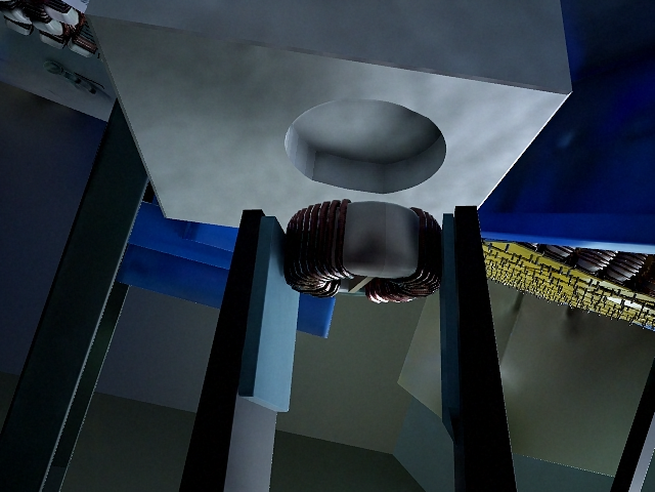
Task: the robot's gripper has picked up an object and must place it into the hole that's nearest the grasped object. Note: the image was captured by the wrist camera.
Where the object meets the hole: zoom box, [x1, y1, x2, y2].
[210, 20, 510, 320]
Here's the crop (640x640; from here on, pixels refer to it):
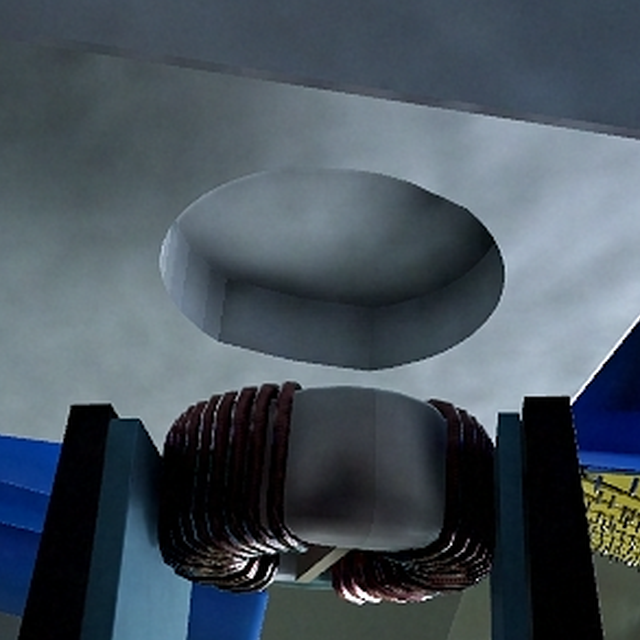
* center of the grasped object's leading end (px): (328, 430)
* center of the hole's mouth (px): (329, 283)
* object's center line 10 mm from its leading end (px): (326, 515)
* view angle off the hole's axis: 55°
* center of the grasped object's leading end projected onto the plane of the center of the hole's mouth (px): (339, 281)

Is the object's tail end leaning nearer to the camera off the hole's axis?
no

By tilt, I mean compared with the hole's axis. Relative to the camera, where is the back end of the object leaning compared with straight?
Away from the camera

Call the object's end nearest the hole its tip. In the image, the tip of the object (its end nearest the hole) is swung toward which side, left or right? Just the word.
left

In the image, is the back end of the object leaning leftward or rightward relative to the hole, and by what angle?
Rightward, 2°

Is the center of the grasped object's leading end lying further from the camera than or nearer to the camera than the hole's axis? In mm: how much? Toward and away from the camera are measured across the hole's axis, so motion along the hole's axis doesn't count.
0.4 mm nearer
